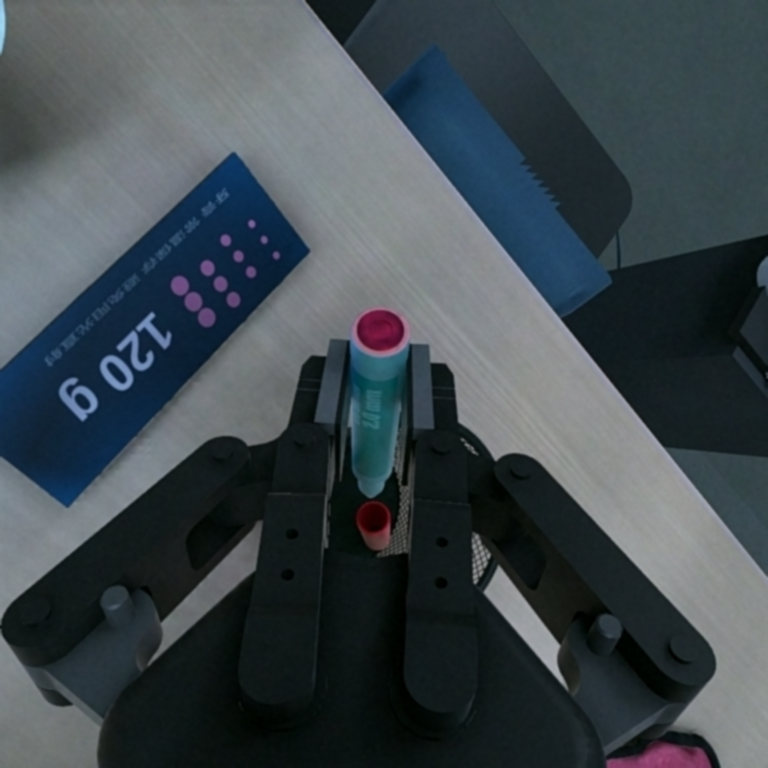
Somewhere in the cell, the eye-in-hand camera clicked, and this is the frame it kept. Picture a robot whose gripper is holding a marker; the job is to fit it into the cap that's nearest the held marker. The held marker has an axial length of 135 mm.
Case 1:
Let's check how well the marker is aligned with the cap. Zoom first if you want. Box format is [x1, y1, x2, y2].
[340, 460, 440, 560]
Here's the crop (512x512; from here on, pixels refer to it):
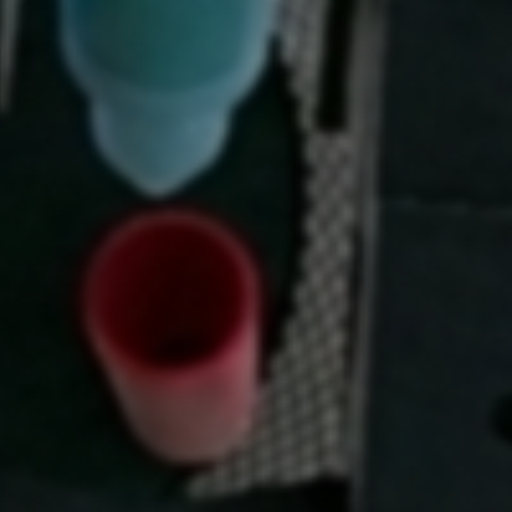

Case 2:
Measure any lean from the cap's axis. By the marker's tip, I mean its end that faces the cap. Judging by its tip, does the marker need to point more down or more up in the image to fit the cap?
up

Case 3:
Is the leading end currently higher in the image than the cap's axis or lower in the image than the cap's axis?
higher

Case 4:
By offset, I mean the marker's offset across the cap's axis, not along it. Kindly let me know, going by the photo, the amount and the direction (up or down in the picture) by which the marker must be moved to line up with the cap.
Down, 2.4 mm

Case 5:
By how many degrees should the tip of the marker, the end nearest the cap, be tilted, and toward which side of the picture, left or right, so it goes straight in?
4° to the right

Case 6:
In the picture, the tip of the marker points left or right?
left

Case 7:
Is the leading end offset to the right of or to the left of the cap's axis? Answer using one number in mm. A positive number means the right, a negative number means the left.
0.3

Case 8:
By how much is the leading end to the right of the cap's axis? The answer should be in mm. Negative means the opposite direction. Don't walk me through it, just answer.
0.3
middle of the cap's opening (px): (170, 295)
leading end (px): (156, 178)
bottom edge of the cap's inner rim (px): (169, 368)
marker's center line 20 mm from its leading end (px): (161, 99)
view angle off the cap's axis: 15°
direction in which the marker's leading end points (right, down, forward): [-0.04, 0.48, 0.88]

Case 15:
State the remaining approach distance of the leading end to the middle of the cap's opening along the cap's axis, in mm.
Can't tell exactly from nearly end-on: about 23 to 56 mm. A look from the side would help.
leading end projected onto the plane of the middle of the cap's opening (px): (173, 270)
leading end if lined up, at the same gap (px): (152, 205)
